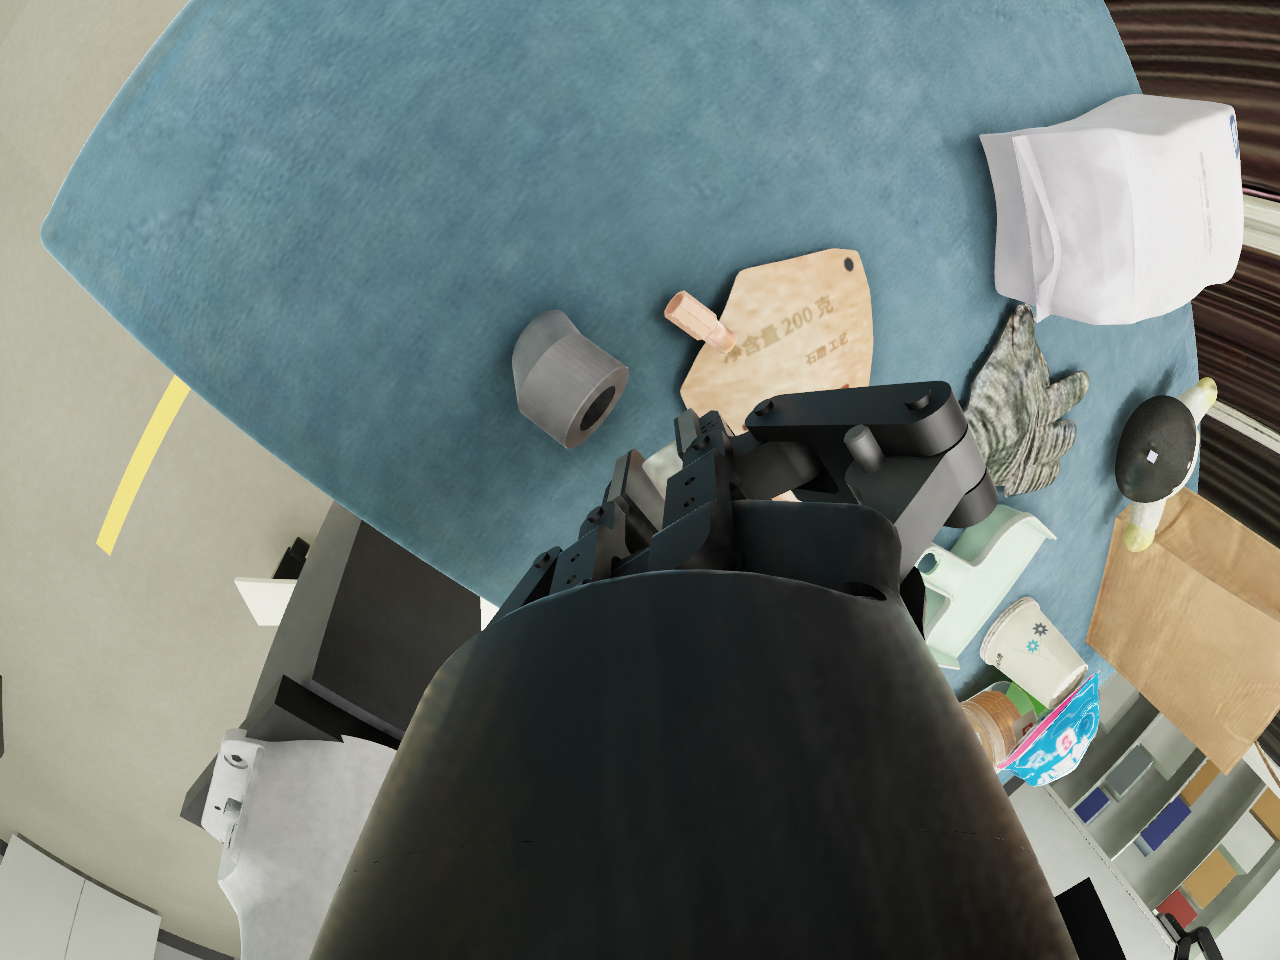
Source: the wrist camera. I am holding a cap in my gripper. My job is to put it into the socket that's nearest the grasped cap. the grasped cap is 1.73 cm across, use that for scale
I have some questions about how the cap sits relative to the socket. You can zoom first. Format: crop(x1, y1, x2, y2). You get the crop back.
crop(550, 370, 700, 520)
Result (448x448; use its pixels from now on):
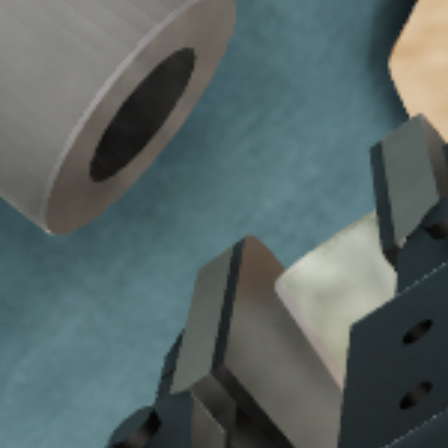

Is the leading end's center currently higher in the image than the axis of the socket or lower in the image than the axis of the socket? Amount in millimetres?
higher, 2.0 mm

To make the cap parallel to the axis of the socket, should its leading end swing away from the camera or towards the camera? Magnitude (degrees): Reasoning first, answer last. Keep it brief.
If it were straight, the cap would be seen about 82° from end-on
It's seen about 86° from end-on
Its rear end leans 86 - 82 = 4° away from the camera, so its leading end points towards the camera
Answer: away, 4 degrees

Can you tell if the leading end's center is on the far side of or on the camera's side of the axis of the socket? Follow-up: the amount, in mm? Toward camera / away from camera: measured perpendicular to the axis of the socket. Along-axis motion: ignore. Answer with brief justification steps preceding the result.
Leading end at [337, 239], socket at [143, 115]
Gap along the axis ≈ 25.6 mm
Pushed straight in, it lands at [154, 101]
Its miss has a component of 0.6 px away from the camera
Scale that way ≈ 2.42 px/mm
Offset = 0.6 / 2.42 = 0.2 mm
Answer: far side, 0.2 mm

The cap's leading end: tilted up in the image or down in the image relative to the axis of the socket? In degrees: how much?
up, 19 degrees

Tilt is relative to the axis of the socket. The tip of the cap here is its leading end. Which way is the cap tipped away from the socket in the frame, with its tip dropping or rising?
rising
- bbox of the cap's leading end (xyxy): [270, 193, 404, 284]
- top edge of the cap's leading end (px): [405, 193]
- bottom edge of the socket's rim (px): [93, 182]
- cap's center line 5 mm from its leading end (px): [363, 277]
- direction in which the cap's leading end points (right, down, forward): [-0.55, -0.83, 0.05]
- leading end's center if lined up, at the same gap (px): [325, 253]
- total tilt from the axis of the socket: 19 degrees
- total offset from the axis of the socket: 2.0 mm
